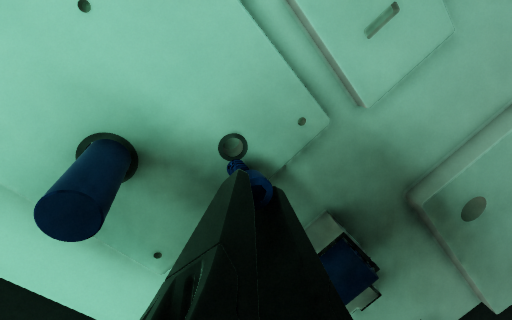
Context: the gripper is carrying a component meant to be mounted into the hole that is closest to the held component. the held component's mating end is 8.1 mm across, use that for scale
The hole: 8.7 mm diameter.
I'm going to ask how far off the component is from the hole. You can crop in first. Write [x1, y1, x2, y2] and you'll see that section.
[190, 120, 290, 220]
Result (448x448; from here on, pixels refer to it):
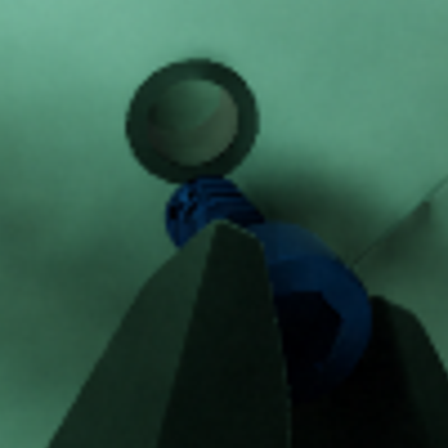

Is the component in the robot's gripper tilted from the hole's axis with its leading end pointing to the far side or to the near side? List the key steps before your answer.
If it were straight, the component would be seen about 26° from end-on
It's seen about 24° from end-on
Its rear end leans 26 - 24 = 2° to the near side, so its leading end points to the far side
So: Far side

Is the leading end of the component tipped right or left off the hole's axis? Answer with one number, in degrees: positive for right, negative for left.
-7

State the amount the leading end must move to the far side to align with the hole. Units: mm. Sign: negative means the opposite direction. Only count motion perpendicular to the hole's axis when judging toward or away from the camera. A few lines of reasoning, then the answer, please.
Leading end at (203, 212), hole at (193, 123)
Gap along the axis ≈ 1.7 mm
Pushed straight in, it lands at (201, 205)
Its miss has a component of 78.4 px to the far side
Scale that way ≈ 9.53 px/mm
Offset = 78.4 / 9.53 = 8.2 mm
So: -8.2
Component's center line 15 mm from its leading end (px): (247, 269)
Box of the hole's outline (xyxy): [146, 79, 239, 167]
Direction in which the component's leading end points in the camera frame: [-0.32, -0.30, 0.90]
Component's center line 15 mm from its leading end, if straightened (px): (231, 283)
